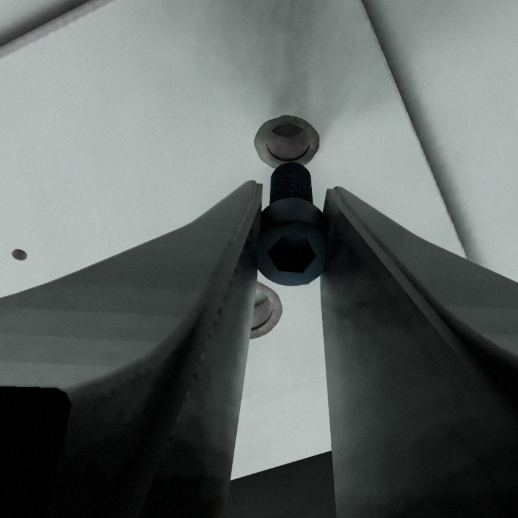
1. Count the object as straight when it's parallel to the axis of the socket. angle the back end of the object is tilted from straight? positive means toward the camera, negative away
+9.1°

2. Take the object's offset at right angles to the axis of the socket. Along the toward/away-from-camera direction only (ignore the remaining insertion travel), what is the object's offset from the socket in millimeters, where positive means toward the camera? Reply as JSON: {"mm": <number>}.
{"mm": -4.4}

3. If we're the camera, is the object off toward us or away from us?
away from us

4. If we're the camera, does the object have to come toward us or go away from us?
toward us
